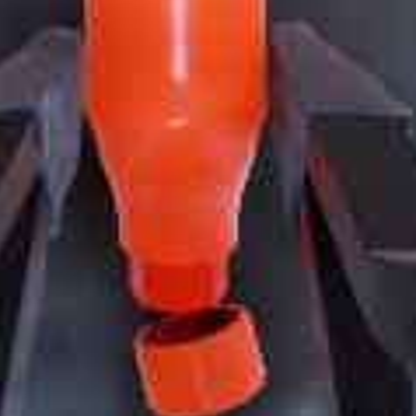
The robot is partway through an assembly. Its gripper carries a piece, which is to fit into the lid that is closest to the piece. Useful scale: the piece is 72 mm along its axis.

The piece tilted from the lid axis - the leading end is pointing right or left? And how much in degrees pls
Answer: 12° left
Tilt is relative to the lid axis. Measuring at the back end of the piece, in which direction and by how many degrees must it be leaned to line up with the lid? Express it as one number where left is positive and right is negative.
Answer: +12°
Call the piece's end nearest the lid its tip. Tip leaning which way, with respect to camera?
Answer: Away from the camera.
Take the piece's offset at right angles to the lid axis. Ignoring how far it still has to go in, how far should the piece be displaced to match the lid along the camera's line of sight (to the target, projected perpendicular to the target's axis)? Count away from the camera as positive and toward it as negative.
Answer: +6 mm
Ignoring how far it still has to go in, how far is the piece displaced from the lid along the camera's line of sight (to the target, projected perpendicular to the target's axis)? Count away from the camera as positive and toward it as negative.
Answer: -6 mm
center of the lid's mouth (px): [190, 325]
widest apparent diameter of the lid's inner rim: 101 px
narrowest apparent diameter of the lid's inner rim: 29 px
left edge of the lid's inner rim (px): [141, 339]
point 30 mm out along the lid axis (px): [146, 155]
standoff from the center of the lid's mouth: 8 mm
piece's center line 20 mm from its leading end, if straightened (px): [149, 172]
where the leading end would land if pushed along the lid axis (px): [191, 335]
